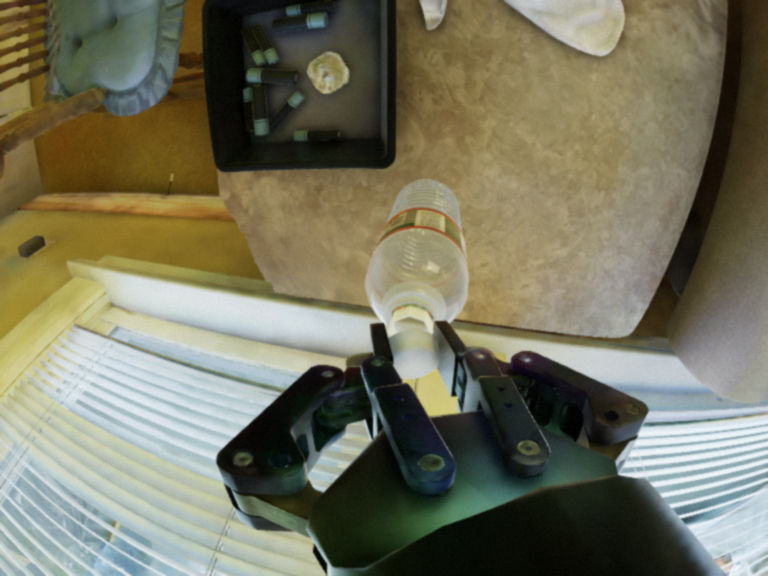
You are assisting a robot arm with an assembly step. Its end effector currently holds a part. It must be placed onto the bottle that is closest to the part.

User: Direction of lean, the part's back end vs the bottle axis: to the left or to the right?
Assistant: Right

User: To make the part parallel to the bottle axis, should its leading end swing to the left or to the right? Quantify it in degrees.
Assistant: Right, 14.3°

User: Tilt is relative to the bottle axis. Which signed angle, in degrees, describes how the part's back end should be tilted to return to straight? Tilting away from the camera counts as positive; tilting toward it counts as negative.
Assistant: -10.5°

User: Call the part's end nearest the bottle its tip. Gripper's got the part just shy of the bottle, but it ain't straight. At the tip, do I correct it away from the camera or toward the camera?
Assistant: Away

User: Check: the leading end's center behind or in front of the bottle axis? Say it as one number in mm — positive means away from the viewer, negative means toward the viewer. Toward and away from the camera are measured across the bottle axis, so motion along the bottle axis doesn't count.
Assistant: 4

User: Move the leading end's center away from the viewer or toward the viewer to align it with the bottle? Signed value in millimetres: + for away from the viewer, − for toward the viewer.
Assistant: -4
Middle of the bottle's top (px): [410, 332]
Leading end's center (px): [409, 347]
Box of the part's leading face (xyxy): [381, 329, 437, 363]
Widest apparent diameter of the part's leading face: 57 px
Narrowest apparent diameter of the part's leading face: 33 px
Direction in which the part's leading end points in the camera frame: [-0.09, -0.69, 0.72]
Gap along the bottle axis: 7 mm
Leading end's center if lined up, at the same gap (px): [409, 341]
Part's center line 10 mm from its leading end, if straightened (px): [407, 361]
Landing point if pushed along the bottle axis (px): [410, 337]
